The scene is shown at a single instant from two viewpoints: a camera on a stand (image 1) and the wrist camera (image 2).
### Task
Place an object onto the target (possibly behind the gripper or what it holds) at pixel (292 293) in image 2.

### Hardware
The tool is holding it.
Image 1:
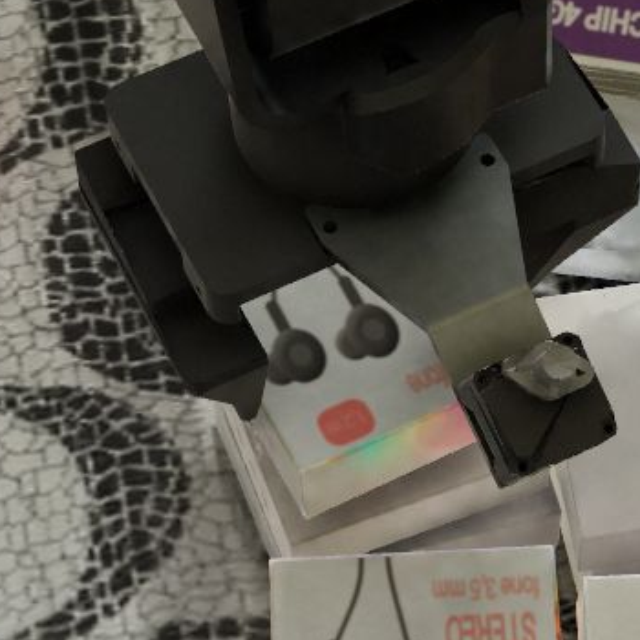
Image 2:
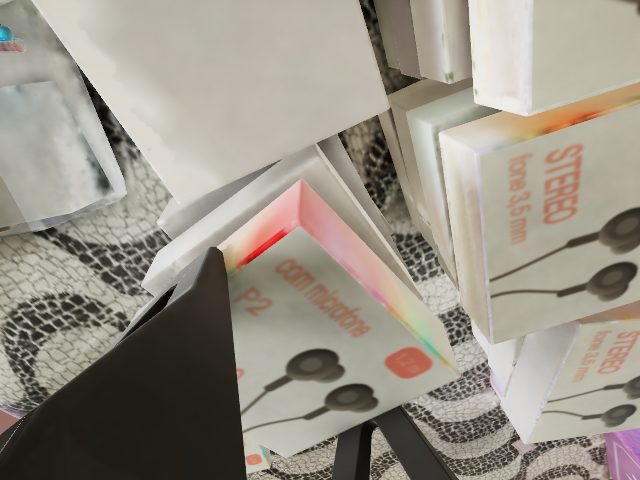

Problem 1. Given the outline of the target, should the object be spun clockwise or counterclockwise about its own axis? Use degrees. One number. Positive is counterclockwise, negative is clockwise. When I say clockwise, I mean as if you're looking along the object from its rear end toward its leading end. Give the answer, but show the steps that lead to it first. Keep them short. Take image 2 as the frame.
Across its leading end, its midline runs from [222, 362] to [382, 260]
Matched to the target, that would run from [215, 357] to [389, 267]
So it's rolled about 6° counterclockwise
Answer: -6
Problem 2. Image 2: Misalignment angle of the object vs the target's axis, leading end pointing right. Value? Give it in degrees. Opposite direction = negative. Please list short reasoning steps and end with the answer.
Leading end at [294, 317]
20 mm back along its center line: [291, 366]
If it were straight, that would be at [298, 362]
The difference has a component of 7.2 px left
At about 3.37 px/mm, that's 7.2 / 3.37 = 2.1 mm
Its rear end leans asin(2.1 / 20) = 6° that way, so its leading end points right
Answer: 6
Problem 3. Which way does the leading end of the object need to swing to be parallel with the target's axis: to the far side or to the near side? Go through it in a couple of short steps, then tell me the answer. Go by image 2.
If it were straight, the object would be seen about 42° from end-on
It's seen about 46° from end-on
Its rear end leans 46 - 42 = 4° to the far side, so its leading end points to the near side
Answer: far side
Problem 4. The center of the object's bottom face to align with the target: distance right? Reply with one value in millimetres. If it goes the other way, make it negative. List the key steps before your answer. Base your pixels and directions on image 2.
Leading end at [294, 317], target at [292, 293]
Gap along the axis ≈ 12.7 mm
Pushed straight on, it lands at [292, 294]
Its miss has a component of 0.1 px left
Scale that way ≈ 2.67 px/mm
Offset = 0.1 / 2.67 = 0.0 mm
Answer: 0.0
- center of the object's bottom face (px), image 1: [371, 354]
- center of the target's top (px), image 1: [371, 375]
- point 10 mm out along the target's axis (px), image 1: [372, 359]
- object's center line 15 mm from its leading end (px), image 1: [368, 323]
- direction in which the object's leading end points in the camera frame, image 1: [0.00, 0.49, 0.87]
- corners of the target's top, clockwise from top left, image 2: [140, 286], [318, 156], [423, 299], [273, 388]
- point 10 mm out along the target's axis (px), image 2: [293, 311]
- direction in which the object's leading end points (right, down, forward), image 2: [-0.02, -0.56, 0.83]
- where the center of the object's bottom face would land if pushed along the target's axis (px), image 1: [371, 375]
